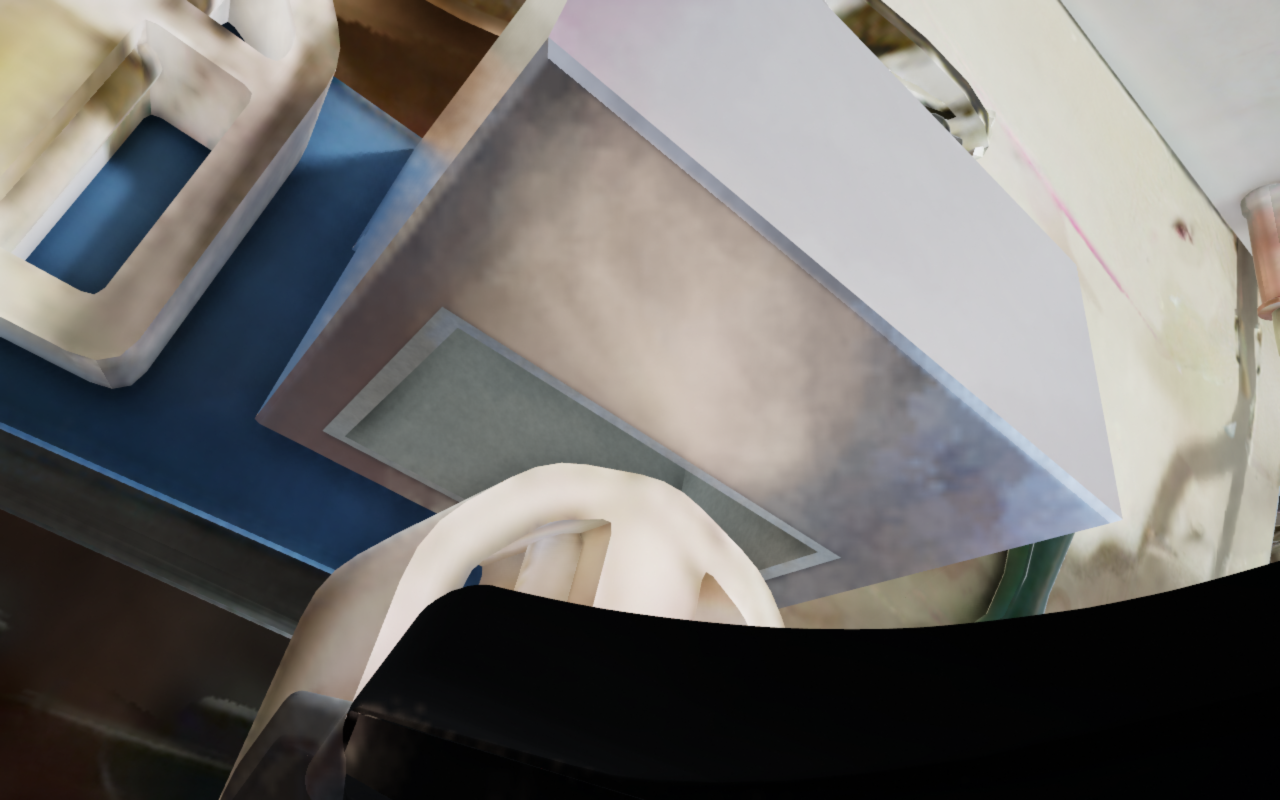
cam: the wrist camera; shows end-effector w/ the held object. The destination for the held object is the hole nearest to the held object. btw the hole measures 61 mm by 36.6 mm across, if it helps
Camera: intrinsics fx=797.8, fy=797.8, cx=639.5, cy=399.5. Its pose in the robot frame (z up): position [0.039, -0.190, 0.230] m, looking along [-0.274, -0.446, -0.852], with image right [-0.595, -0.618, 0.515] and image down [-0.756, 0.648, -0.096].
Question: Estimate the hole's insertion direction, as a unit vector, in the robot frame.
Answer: [0.31, -0.89, -0.33]
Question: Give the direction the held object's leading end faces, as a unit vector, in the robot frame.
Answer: [0.35, -0.90, -0.25]
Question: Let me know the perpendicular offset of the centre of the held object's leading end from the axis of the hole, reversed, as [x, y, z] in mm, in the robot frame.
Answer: [2.6, 1.5, -1.7]
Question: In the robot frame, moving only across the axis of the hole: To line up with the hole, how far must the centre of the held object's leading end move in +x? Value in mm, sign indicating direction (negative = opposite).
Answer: 2.6
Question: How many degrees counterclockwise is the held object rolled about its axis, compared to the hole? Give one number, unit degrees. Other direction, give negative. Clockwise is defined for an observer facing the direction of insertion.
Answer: 0
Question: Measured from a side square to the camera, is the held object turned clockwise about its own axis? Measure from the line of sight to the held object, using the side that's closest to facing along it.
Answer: Yes
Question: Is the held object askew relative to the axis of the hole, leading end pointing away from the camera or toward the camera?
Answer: Toward
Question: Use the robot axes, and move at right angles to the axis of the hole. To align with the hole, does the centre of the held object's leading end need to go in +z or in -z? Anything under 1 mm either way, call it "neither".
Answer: -z
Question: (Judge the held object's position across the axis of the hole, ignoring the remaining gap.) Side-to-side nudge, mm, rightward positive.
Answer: -3.4 mm
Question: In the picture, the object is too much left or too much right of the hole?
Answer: Too much right
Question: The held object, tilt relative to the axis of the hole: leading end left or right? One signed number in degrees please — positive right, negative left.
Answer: 0
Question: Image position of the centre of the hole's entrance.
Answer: [580, 494]
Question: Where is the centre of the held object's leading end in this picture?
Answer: [599, 513]
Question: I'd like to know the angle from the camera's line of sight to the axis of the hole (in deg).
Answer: 61°
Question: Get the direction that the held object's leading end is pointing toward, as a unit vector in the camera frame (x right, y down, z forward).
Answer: [0.22, -0.83, 0.52]
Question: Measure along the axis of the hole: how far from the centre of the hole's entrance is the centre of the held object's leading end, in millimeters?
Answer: 2.4 mm
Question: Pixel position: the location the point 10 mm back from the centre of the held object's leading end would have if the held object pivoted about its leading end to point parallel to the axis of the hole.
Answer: [583, 577]
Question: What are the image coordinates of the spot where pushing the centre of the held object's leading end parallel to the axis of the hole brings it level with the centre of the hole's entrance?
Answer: [603, 499]
